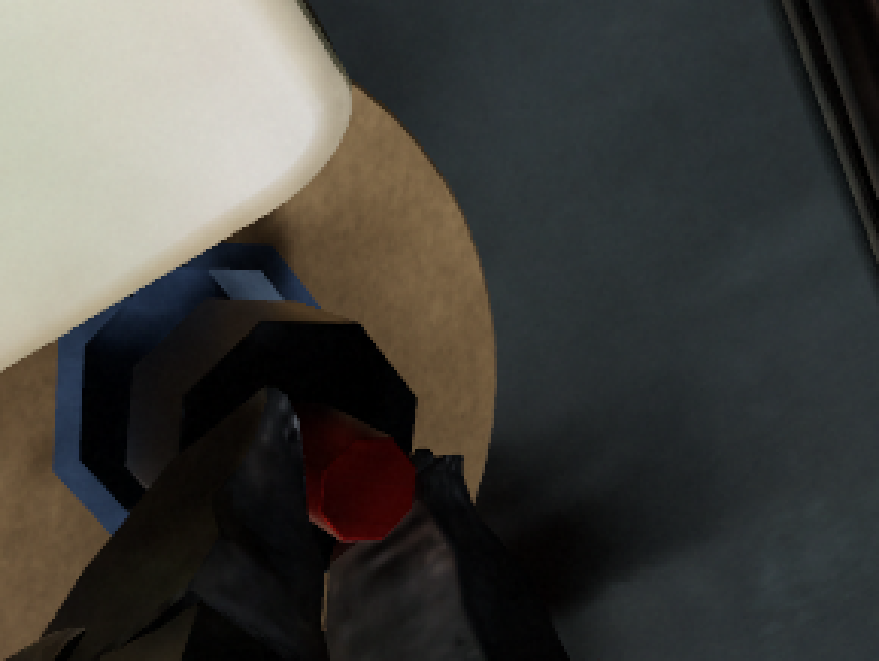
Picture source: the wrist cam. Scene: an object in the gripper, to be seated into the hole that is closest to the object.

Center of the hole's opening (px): [204, 401]
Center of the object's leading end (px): [240, 416]
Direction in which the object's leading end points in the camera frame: [-0.36, -0.19, 0.92]
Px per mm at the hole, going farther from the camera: 8.4
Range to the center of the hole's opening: 15.6 cm
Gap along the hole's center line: 7 mm
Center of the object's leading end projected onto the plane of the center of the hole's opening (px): [207, 407]
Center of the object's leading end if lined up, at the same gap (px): [237, 411]
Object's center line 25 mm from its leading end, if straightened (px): [377, 456]

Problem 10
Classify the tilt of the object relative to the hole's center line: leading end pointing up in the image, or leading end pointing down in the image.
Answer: Up

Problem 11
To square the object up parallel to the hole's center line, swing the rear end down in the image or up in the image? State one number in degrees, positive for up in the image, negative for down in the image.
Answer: 6

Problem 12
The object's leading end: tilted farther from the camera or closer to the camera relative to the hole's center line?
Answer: Farther

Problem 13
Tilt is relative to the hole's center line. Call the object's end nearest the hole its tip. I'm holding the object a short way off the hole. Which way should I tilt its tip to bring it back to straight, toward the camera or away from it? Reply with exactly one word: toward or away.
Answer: toward

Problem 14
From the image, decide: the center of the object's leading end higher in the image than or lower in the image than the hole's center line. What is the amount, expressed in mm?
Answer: 0 mm
